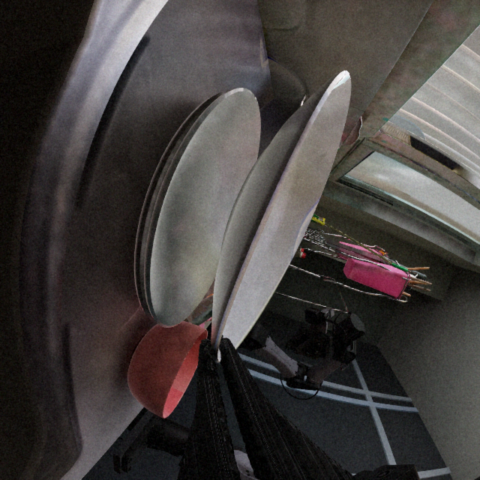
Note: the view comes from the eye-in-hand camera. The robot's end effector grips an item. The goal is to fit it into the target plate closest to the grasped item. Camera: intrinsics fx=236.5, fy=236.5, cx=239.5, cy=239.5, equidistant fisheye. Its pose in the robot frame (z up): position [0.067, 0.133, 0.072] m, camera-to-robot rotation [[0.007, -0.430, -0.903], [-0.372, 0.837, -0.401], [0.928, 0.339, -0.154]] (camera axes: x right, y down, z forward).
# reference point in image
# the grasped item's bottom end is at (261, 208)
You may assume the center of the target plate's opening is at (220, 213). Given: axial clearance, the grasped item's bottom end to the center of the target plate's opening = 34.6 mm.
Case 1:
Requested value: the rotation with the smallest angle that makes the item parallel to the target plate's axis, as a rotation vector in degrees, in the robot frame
[9, -5, 0]
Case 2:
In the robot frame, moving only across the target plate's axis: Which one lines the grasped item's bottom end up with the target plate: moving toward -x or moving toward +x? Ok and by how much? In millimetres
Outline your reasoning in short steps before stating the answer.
Move toward the bottom of the picture ≈ 14.3 mm, along [-0.51, 0.86, 0.00]
Move further from the camera ≈ 26.5 mm, along [-0.86, -0.51, 0.00]
x: 14.3 × -0.51 + 26.5 × -0.86 = -30.1 mm
Answer: 30.1 mm -x
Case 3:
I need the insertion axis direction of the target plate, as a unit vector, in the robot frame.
[0.00, 0.00, -1.00]
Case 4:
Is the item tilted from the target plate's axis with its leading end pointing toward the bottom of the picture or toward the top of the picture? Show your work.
Leading end at (261, 208)
20 mm back along its center line: (287, 220)
If it were straight, that would be at (289, 218)
The difference has a component of 2.7 px toward the bottom of the picture
At about 1.46 px/mm, that's 2.7 / 1.46 = 1.8 mm
Its rear end leans asin(1.8 / 20) = 5° that way, so its leading end points toward the top of the picture
Answer: Up
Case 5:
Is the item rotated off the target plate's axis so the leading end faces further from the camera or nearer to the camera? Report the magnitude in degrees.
8° further
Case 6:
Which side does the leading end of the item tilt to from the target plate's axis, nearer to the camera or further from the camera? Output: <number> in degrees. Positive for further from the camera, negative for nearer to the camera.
8
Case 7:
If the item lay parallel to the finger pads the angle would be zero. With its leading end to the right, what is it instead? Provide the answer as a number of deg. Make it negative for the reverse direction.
-46
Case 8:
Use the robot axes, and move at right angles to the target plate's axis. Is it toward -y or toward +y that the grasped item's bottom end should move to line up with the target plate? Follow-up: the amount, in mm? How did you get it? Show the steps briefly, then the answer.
Move toward the bottom of the picture ≈ 14.3 mm, along [-0.51, 0.86, 0.00]
Move further from the camera ≈ 26.5 mm, along [-0.86, -0.51, 0.00]
y: 14.3 × 0.86 + 26.5 × -0.51 = -1.2 mm
Answer: 1.2 mm -y
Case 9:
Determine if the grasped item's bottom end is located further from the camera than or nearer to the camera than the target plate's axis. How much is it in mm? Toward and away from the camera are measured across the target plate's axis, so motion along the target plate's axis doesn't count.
Hard to tell from this view: somewhere between 34.0 mm nearer and 20.0 mm nearer. A closer look or another angle would help.
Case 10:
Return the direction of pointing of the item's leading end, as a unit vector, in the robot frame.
[-0.08, -0.15, -0.99]
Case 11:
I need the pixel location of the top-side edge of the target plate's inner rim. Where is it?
(256, 111)
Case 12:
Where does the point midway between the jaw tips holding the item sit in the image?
(214, 343)
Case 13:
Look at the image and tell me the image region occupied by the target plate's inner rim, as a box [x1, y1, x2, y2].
[152, 96, 258, 321]
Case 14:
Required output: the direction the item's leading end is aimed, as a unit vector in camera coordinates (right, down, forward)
[-0.86, -0.43, 0.28]
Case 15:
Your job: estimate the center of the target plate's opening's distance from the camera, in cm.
19.8 cm
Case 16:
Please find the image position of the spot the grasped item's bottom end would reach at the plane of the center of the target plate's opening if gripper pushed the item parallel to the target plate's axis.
(216, 193)
